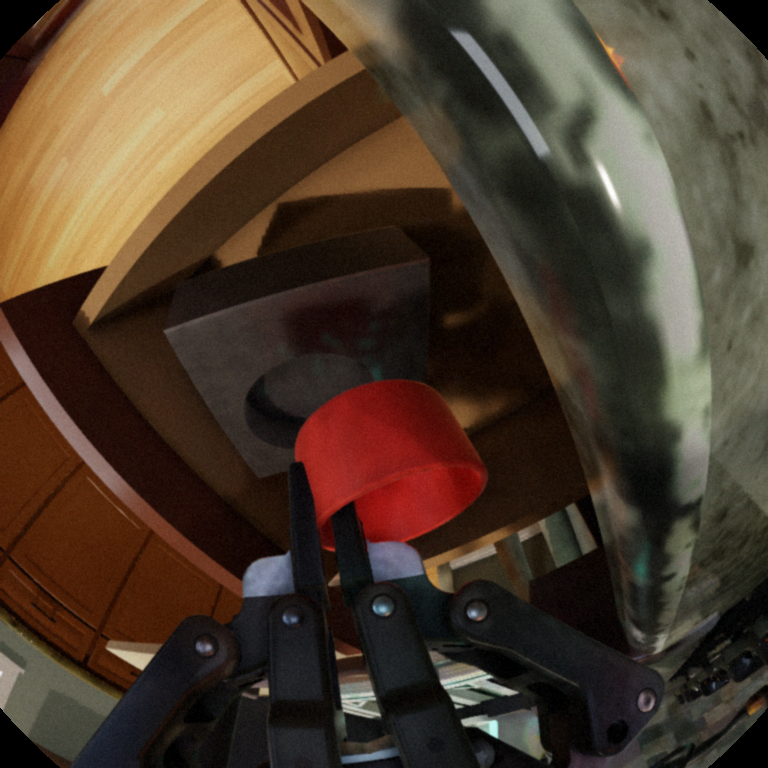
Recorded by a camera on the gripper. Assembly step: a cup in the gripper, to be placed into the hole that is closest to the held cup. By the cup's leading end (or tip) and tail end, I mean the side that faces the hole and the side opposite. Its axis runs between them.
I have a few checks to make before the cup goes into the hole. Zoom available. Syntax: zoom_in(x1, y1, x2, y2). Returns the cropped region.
zoom_in(150, 160, 580, 590)
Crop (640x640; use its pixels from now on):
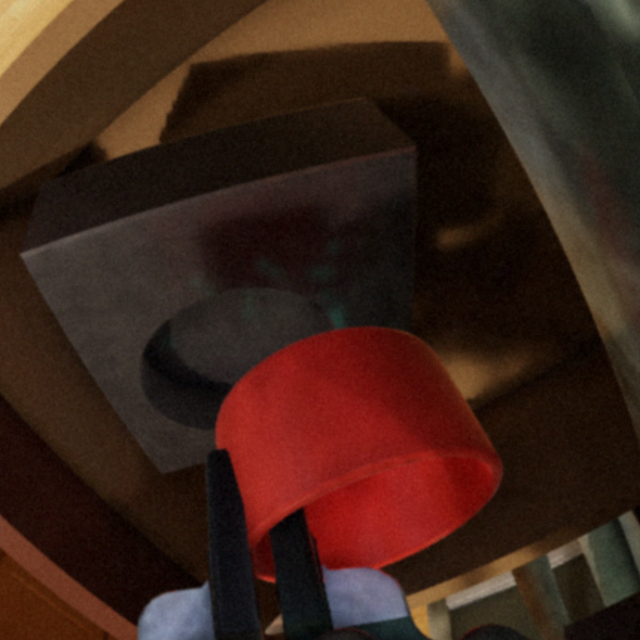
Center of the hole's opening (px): (242, 369)
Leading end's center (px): (329, 405)
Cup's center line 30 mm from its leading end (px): (376, 525)
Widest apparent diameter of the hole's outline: 204 px
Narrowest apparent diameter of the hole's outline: 138 px
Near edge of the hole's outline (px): (214, 294)
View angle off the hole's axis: 48.7°
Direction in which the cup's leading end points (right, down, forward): [-0.32, -0.69, 0.65]
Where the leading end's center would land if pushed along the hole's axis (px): (294, 313)
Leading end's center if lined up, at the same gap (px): (267, 461)
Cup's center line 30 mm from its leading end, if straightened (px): (377, 525)
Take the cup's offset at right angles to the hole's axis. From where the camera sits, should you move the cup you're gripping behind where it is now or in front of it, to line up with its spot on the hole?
Behind
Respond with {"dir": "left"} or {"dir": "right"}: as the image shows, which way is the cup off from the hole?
{"dir": "right"}
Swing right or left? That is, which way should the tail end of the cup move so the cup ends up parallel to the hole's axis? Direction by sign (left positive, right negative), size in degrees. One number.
-0.2
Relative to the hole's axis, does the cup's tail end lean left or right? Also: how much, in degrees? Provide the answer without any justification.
Left, 0.2°
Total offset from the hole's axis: 23.1 mm
